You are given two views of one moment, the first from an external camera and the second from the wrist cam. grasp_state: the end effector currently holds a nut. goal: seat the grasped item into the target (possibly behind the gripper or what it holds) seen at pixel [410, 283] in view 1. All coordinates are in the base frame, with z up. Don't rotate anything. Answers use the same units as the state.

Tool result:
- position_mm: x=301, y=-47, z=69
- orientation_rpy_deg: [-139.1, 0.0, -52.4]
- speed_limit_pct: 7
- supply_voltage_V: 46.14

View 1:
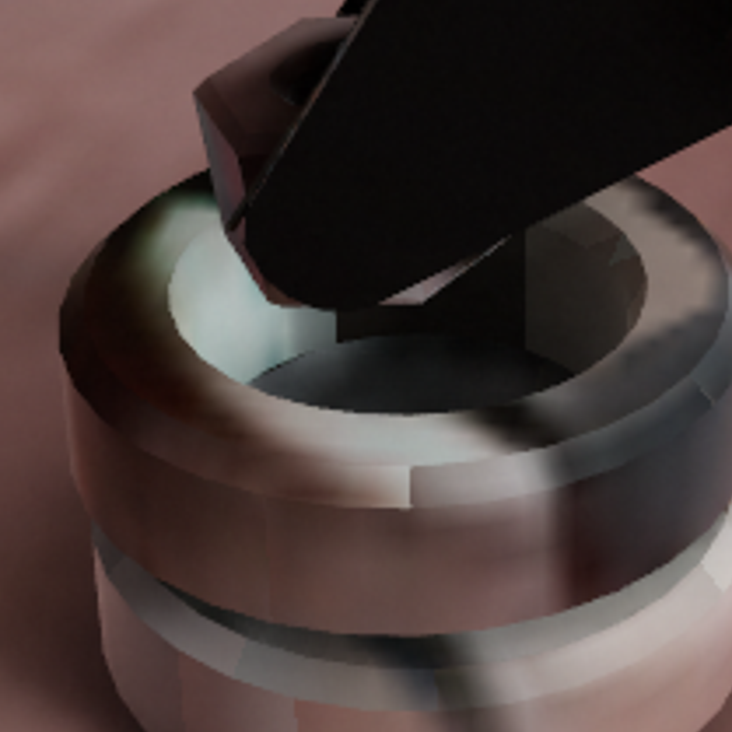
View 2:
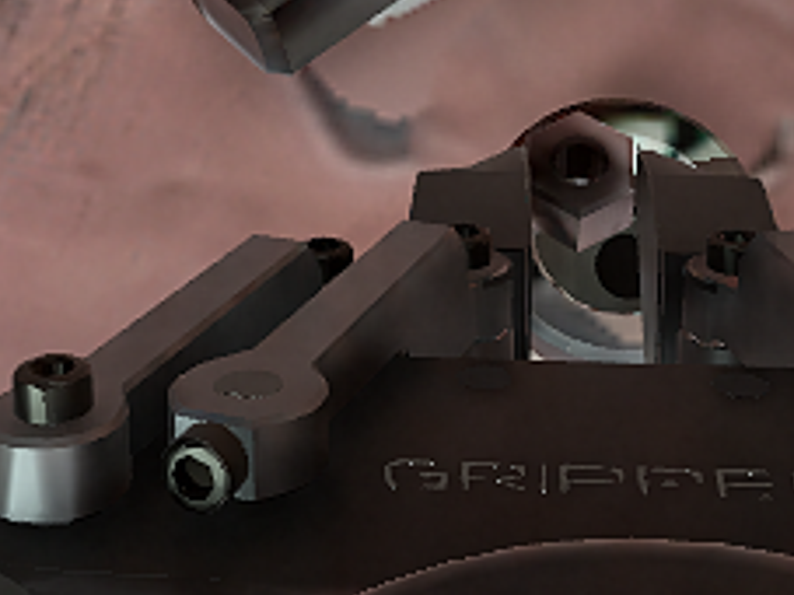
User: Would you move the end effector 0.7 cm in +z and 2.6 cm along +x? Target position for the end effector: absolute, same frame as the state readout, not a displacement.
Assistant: x=327, y=-47, z=76
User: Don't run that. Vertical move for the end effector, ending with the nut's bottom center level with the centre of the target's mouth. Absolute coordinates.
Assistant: x=301, y=-47, z=63
